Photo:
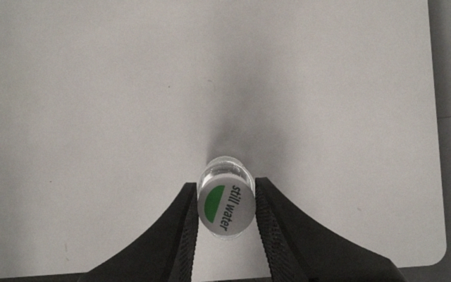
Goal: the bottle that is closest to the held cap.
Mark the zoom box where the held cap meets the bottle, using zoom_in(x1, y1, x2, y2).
zoom_in(130, 110, 290, 270)
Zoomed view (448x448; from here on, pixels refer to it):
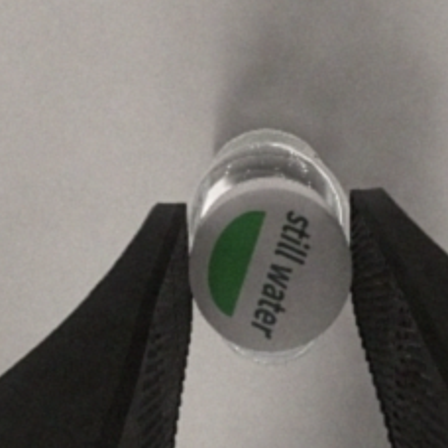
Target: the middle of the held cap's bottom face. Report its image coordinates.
[270, 253]
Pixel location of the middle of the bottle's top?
[271, 309]
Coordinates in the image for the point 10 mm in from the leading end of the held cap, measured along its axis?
[270, 268]
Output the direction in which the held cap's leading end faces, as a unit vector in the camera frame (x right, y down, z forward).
[0.00, -0.01, 1.00]
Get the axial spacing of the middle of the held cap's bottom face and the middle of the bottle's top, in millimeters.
11.6
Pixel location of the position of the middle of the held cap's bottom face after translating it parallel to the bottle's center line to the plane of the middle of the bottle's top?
[269, 240]
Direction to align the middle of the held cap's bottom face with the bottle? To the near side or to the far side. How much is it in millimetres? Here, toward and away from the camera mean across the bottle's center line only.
15.4 mm to the far side
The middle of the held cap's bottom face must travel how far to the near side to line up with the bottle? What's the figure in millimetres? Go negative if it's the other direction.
-15.4
